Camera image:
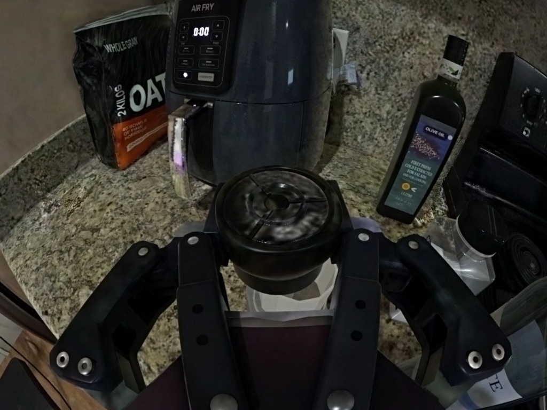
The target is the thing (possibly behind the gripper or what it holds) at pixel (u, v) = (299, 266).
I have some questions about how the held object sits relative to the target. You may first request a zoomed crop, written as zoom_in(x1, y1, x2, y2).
zoom_in(170, 190, 360, 380)
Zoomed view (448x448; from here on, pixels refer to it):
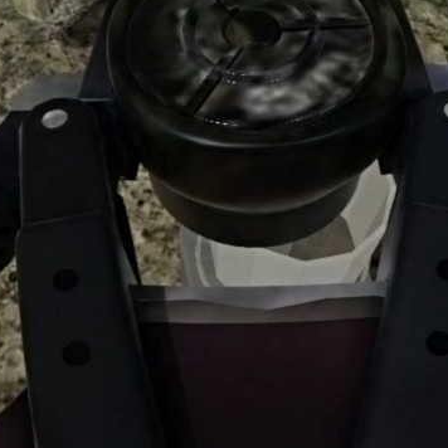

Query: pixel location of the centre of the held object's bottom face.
(253, 154)

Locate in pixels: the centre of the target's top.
(306, 181)

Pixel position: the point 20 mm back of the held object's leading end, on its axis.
(253, 96)

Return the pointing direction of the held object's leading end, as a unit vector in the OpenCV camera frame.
[0.02, 0.71, 0.70]

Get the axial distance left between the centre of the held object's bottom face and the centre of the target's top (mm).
4

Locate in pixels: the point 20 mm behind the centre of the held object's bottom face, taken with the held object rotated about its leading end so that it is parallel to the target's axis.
(261, 95)

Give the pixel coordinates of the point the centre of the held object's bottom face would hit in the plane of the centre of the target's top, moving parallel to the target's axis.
(252, 165)

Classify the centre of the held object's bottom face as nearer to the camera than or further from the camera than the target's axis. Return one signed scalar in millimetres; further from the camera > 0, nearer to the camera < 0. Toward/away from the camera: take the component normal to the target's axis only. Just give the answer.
1

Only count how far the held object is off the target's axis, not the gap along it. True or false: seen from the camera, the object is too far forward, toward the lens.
False

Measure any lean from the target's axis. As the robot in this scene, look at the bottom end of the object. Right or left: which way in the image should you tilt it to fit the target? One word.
left

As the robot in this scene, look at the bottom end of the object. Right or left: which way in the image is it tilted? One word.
right
